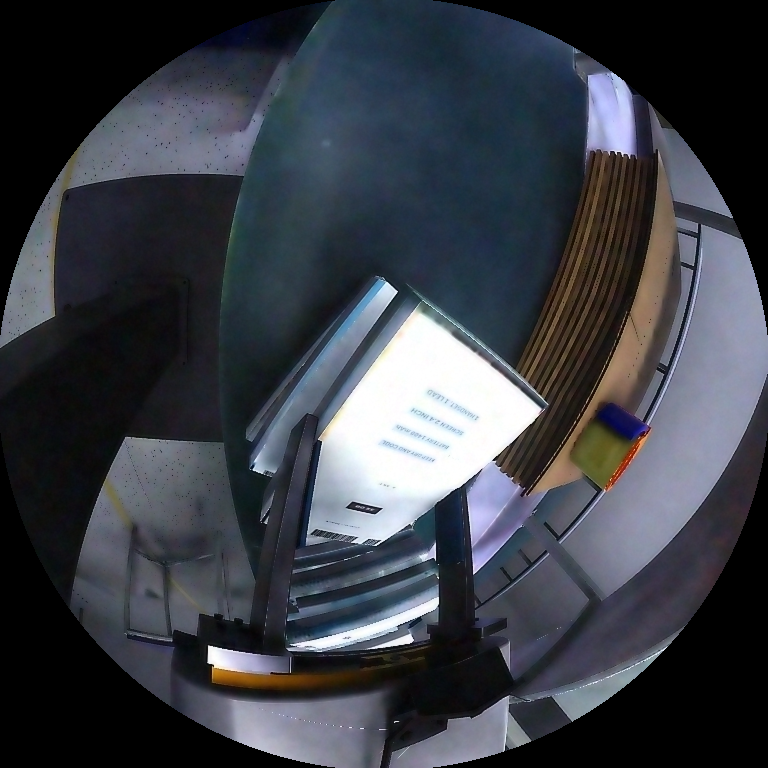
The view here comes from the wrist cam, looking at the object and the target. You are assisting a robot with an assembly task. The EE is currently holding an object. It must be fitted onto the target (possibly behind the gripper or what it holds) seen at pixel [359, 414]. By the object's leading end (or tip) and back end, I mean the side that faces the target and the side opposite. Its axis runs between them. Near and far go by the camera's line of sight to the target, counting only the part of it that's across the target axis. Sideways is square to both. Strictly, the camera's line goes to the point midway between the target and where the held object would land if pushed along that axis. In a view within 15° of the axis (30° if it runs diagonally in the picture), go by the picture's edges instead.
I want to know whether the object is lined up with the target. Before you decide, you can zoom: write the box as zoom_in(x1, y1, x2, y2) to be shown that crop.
zoom_in(70, 250, 520, 700)
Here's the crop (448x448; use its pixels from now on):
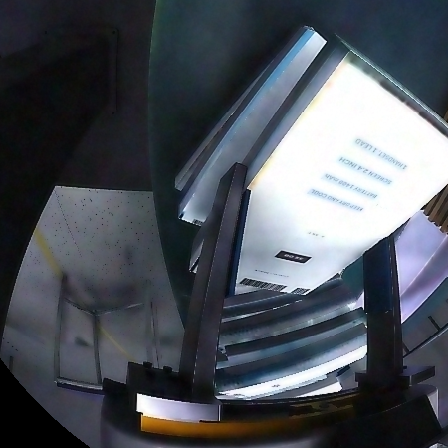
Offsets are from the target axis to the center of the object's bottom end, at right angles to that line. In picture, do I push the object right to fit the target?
No
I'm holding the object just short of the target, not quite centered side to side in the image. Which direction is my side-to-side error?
Rightward.
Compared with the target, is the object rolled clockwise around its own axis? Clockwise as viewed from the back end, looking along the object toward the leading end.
No
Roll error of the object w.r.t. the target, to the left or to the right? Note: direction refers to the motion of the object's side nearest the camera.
Left
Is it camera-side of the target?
Yes.
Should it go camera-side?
No.
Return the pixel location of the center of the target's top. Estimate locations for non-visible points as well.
(287, 164)
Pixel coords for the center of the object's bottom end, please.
(311, 194)
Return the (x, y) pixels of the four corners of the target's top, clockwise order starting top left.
(315, 30), (394, 108), (272, 247), (177, 218)
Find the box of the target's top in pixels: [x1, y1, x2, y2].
[177, 30, 394, 247]
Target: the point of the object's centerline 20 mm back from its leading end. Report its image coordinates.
(316, 223)
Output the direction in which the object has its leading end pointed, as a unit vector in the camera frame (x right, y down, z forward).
[-0.15, -0.56, 0.82]
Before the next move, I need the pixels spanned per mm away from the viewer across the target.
1.1
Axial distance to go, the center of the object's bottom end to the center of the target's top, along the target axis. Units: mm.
39 mm
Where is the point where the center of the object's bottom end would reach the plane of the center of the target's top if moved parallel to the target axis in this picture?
(289, 158)
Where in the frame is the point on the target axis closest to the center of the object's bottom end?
(309, 201)
